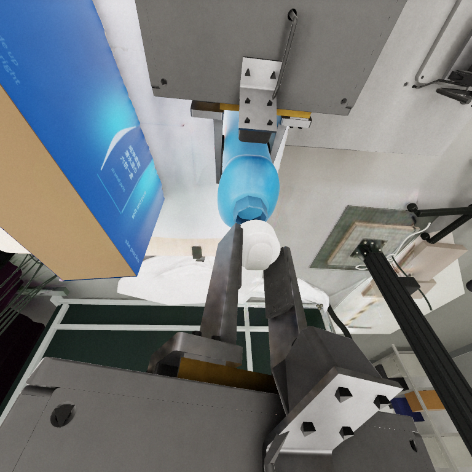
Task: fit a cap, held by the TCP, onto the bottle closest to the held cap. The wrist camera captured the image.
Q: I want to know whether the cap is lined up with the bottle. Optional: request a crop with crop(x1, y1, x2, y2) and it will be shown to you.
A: crop(190, 190, 300, 300)
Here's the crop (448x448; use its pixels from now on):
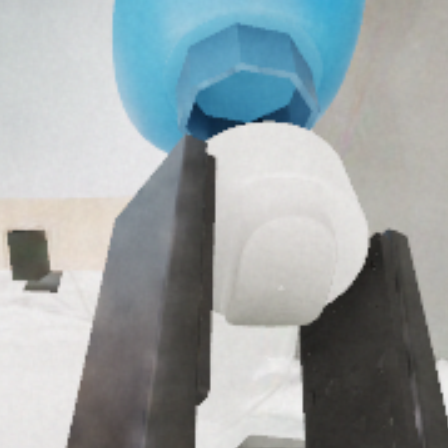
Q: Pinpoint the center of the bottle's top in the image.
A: (248, 119)
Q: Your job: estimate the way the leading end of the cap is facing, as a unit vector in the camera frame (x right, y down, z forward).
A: [-0.07, -0.58, 0.81]
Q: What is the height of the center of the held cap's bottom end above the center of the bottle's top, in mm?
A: 14.8 mm
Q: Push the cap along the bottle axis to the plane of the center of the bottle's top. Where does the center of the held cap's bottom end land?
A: (253, 141)
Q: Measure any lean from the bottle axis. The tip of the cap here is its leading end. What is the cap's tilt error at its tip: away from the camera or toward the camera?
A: The tip is off by 10° away from the camera.
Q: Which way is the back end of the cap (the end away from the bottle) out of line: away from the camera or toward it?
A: Toward it
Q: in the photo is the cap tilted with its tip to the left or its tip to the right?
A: left
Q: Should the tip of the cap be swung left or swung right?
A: It should be swung right.
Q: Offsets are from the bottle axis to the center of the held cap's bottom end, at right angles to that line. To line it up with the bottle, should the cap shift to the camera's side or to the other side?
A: the camera's side
